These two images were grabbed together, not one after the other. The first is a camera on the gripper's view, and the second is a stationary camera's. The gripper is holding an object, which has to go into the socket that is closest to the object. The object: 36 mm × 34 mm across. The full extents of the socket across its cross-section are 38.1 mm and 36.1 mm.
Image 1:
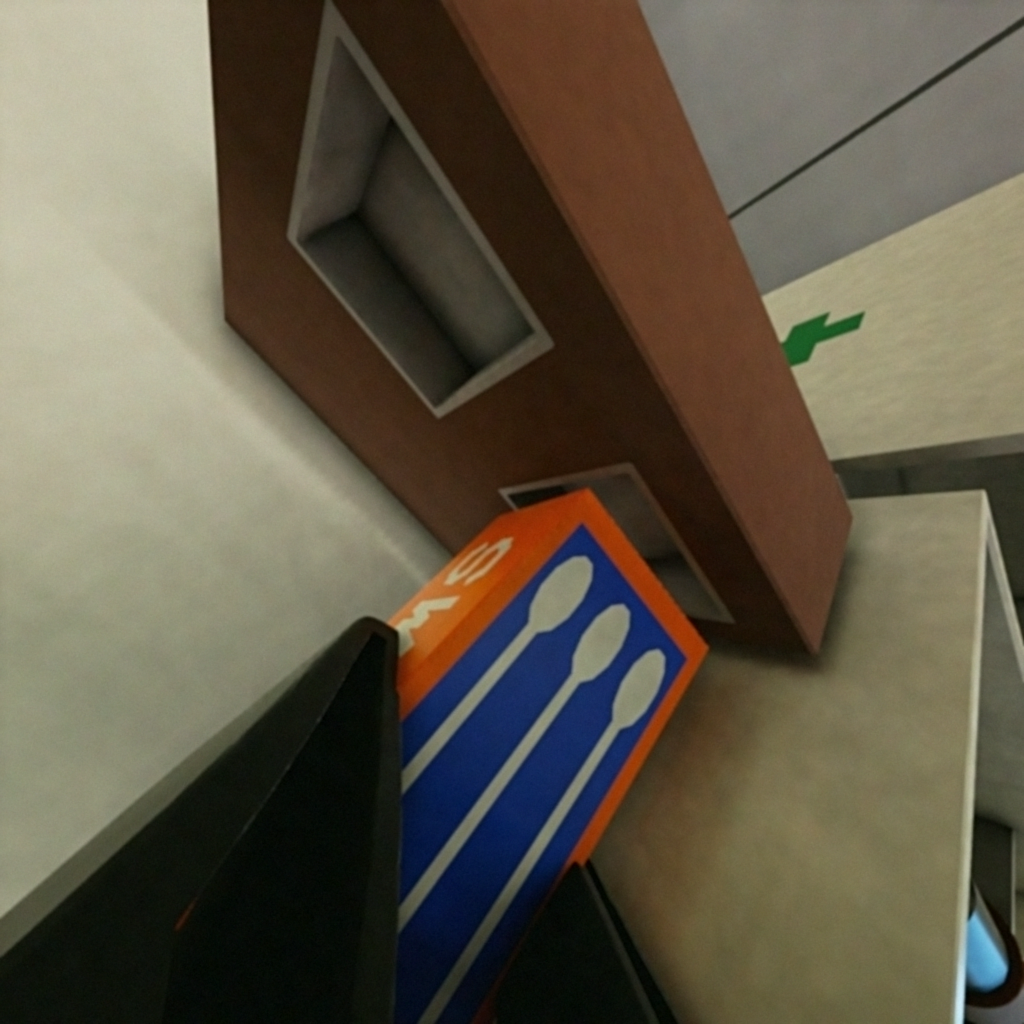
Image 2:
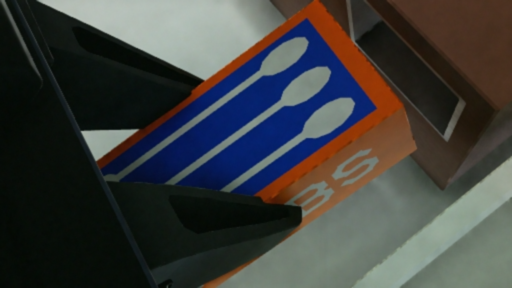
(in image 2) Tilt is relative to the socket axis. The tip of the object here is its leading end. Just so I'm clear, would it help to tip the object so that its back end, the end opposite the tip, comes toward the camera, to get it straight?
Yes
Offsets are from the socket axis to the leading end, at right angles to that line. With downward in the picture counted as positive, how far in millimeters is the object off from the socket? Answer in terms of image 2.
-2.7 mm
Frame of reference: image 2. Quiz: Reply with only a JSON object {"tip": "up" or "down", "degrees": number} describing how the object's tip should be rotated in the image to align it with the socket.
{"tip": "up", "degrees": 4}
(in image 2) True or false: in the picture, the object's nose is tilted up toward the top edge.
False
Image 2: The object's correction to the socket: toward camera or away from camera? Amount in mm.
Away from camera, 1.8 mm.
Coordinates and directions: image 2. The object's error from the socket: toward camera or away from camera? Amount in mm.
Toward camera, 1.8 mm.
